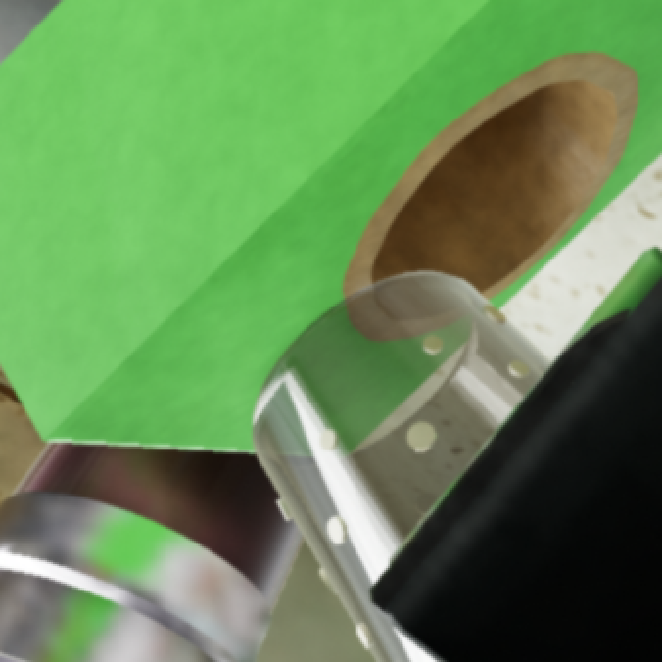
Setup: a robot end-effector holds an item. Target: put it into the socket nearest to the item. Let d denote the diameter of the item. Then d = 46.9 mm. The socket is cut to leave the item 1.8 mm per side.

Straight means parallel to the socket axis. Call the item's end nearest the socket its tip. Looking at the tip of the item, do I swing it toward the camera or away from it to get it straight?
Toward
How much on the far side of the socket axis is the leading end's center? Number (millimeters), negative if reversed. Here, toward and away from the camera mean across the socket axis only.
5.6
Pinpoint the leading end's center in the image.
[371, 372]
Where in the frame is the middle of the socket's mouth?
[500, 209]
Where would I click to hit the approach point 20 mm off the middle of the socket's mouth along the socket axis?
[584, 295]
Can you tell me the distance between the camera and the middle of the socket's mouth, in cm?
13.6 cm
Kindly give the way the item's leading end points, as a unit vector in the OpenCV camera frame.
[-0.60, -0.59, 0.53]
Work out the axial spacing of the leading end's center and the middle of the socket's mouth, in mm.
4.3
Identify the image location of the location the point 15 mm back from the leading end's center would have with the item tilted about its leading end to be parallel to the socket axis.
[426, 443]
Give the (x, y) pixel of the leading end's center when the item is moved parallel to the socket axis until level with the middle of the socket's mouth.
[356, 353]
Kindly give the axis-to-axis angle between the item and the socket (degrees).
10
